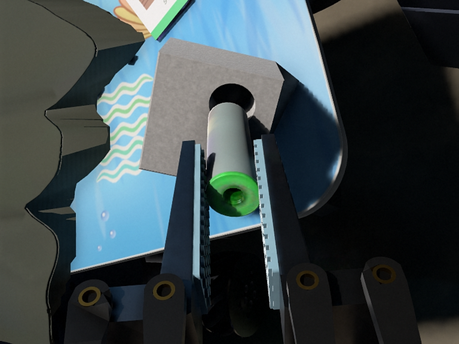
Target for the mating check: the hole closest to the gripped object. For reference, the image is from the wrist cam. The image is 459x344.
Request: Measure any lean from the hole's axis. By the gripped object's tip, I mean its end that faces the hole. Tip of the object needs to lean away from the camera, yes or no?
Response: Yes
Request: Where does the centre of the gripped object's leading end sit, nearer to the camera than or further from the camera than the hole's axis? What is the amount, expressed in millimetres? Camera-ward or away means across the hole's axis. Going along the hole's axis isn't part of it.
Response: further, 5 mm
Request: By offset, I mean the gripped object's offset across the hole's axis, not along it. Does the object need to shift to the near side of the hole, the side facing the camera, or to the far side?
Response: near
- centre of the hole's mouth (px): [232, 105]
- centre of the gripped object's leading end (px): [227, 118]
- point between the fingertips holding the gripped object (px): [230, 166]
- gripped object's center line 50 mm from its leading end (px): [230, 171]
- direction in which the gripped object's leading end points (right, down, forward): [-0.02, -0.51, 0.86]
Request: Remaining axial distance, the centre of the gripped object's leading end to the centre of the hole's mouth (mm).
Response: Hard to tell from nearly end-on: roughly 0 to 16 mm. A look from the side would help.
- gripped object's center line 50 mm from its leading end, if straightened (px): [227, 154]
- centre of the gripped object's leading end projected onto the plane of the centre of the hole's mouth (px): [228, 115]
